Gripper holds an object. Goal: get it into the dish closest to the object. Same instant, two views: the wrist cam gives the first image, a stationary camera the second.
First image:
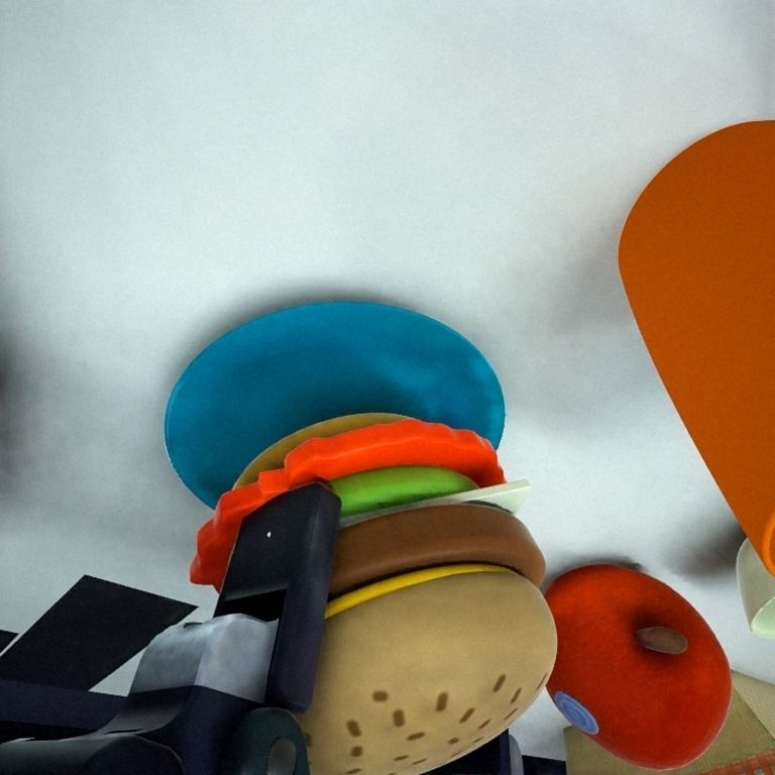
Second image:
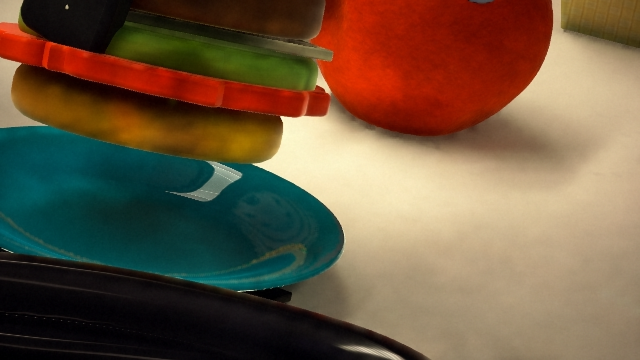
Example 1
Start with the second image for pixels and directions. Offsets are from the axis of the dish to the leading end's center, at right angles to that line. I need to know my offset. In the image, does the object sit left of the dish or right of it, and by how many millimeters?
Left of it, 1.0 mm
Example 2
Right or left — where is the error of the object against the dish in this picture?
Left
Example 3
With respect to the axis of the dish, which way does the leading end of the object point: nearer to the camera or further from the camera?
Nearer
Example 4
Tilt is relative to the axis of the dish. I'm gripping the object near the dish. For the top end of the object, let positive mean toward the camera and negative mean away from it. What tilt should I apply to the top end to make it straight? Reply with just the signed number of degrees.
10
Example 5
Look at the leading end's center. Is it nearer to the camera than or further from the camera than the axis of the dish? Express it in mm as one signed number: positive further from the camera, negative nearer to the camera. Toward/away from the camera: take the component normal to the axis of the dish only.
-0.8
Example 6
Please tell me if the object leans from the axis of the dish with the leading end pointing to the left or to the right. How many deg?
1 degree left
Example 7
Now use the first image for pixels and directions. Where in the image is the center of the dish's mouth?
(342, 445)
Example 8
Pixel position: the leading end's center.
(343, 483)
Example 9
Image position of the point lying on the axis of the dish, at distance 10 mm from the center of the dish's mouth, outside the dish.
(344, 471)
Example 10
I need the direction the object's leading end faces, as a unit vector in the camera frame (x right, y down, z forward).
[-0.28, -0.69, 0.67]
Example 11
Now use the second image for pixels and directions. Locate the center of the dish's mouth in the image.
(136, 198)
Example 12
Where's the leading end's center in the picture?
(142, 136)
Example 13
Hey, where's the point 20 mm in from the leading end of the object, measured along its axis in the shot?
(160, 50)
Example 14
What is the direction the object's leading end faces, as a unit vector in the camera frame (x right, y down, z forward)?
[-0.21, 0.97, 0.13]
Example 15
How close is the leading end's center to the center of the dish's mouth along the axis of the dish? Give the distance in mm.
15.2 mm
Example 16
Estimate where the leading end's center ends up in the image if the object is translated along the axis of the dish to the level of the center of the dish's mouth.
(131, 198)
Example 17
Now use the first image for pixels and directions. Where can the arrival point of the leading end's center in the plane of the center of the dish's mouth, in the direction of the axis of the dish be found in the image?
(340, 443)
